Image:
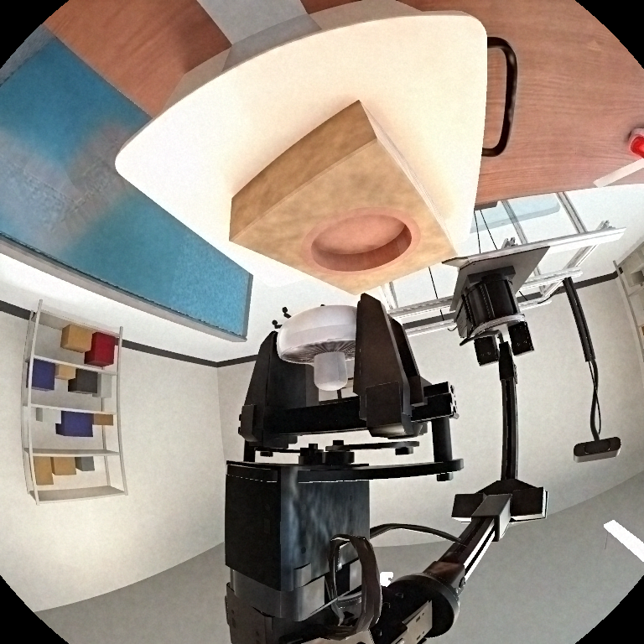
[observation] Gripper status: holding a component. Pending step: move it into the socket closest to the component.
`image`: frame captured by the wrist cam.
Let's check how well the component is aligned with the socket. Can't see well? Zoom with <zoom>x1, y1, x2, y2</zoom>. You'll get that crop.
<zoom>160, 90, 450, 380</zoom>
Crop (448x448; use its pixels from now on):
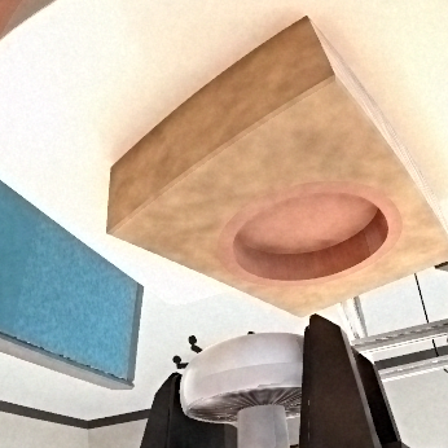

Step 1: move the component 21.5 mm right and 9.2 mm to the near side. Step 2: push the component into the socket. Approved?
Yes. It's already straight, so go ahead.
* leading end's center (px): (257, 351)
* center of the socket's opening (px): (311, 243)
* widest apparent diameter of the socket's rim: 158 px
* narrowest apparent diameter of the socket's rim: 84 px
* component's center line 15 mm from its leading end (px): (263, 400)
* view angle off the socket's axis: 58.3°
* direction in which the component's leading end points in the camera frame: [-0.11, -0.94, 0.33]
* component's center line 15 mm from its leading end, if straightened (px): (264, 400)
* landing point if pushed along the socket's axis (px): (246, 269)
